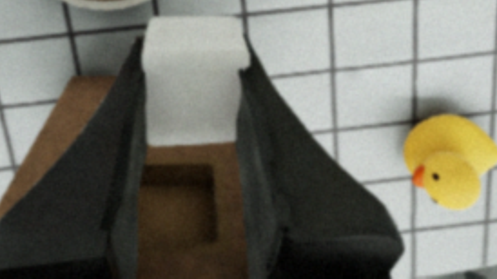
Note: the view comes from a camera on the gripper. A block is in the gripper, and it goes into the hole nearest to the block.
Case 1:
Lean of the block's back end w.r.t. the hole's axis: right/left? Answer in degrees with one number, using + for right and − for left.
-0.7
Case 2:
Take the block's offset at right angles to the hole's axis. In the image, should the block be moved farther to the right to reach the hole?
No
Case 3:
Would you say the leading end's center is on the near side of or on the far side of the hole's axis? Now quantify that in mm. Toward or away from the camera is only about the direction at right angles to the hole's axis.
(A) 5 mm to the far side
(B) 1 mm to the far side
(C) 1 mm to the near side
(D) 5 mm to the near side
A
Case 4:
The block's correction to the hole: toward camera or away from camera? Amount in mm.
Toward camera, 5 mm.
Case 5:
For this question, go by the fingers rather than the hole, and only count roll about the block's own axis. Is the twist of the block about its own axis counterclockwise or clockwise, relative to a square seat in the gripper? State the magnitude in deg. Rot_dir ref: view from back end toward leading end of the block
0.9° counterclockwise
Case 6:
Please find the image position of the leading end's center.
(195, 117)
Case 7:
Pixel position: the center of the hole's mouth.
(162, 199)
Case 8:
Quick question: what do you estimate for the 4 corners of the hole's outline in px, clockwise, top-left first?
(116, 165), (213, 162), (219, 243), (95, 248)
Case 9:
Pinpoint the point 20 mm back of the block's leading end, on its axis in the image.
(194, 66)
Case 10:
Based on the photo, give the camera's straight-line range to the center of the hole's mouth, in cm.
16.1 cm
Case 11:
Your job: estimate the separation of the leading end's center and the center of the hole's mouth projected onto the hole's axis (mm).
28
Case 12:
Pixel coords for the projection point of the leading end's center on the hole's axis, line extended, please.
(160, 128)
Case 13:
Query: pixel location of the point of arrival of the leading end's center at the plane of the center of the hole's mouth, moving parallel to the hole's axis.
(195, 186)
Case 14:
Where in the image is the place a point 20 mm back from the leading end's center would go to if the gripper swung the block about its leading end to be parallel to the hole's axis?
(195, 64)
